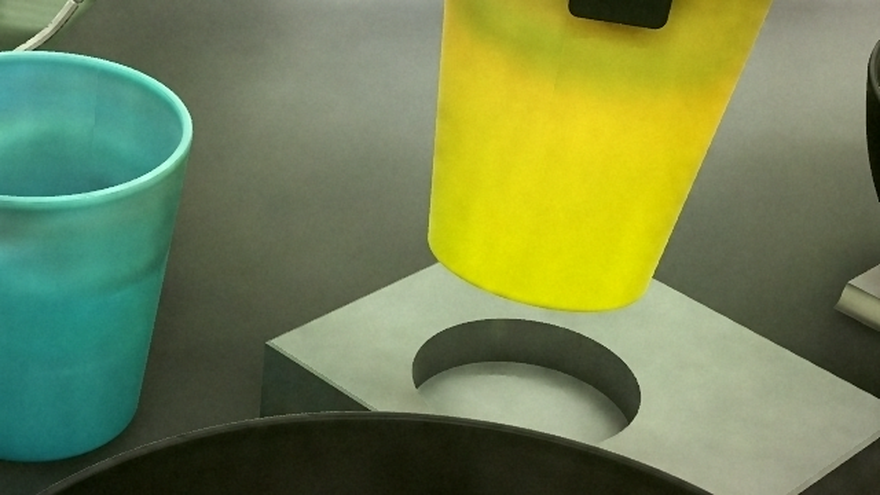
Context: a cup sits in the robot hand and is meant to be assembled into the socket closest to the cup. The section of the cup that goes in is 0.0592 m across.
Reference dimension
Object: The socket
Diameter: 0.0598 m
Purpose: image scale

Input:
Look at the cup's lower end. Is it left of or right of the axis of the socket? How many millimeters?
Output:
1.9 mm left
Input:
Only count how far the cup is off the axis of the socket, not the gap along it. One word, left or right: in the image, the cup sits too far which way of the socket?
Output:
left
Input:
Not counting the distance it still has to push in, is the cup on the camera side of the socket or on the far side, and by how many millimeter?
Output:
On the camera side, 2.4 mm.
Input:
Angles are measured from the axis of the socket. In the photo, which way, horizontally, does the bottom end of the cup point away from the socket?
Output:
Left
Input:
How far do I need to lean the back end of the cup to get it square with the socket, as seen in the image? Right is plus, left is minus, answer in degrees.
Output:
-4.5°
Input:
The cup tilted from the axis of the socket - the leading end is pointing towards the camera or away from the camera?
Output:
towards
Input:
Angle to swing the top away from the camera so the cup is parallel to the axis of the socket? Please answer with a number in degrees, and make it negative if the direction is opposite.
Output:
-8.7
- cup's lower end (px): (536, 265)
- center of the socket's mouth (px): (526, 381)
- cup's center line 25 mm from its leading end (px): (558, 172)
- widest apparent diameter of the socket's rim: 231 px
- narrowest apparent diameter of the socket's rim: 127 px
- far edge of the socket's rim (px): (535, 320)
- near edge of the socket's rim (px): (516, 448)
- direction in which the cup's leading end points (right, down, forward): [-0.20, 0.91, 0.37]
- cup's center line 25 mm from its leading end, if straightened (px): (549, 177)
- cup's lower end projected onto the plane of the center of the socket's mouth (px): (518, 385)
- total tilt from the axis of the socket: 9.8 degrees
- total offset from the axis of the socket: 3.1 mm
